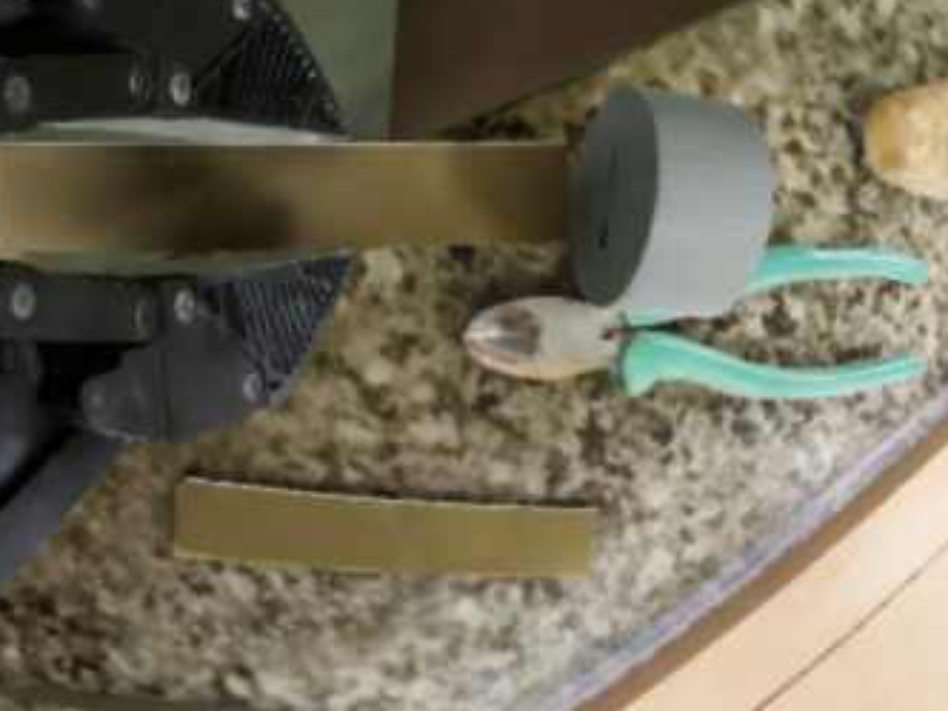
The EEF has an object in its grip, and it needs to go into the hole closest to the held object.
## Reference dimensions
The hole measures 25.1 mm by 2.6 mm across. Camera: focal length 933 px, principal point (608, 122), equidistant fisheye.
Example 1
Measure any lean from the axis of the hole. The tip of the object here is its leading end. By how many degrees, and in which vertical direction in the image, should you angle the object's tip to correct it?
9° down
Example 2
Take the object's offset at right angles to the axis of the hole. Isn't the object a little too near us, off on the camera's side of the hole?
No
